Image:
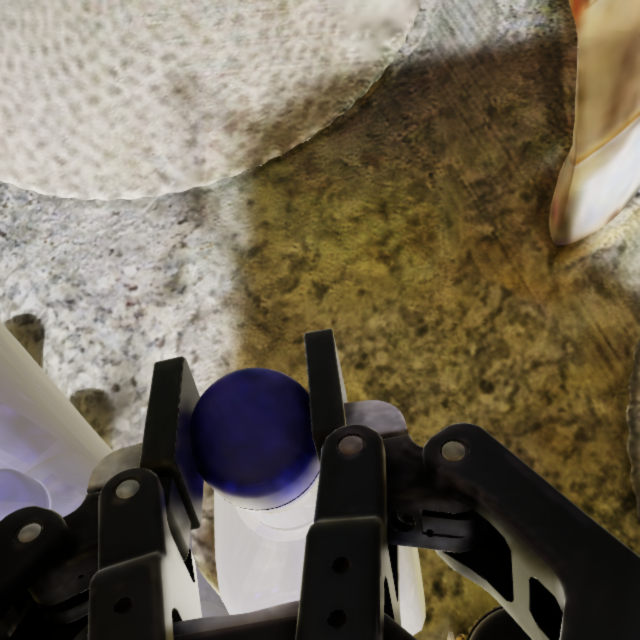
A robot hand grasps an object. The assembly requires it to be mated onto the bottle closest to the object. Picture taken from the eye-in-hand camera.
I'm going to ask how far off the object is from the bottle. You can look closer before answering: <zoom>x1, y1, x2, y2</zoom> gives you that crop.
<zoom>120, 380, 330, 590</zoom>
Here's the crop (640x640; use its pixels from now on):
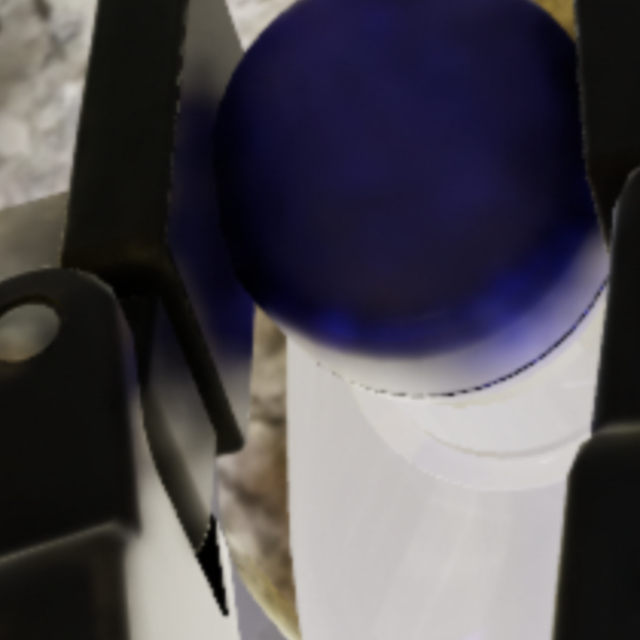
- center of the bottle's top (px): [470, 246]
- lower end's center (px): [443, 209]
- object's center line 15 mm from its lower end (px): [407, 161]
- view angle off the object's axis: 17 degrees
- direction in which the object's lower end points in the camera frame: [0.11, 0.40, 0.91]
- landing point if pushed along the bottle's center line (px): [456, 227]
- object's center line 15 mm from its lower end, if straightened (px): [401, 150]
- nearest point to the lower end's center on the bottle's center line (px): [457, 229]
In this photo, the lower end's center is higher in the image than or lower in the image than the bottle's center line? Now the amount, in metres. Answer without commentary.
0.002 m higher
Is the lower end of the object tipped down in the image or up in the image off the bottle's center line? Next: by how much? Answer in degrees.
3 degrees up
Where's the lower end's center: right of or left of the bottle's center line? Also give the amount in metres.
0.001 m left
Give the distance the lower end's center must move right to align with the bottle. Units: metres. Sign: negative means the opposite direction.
0.001
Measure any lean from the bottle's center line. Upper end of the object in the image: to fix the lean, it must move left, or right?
left
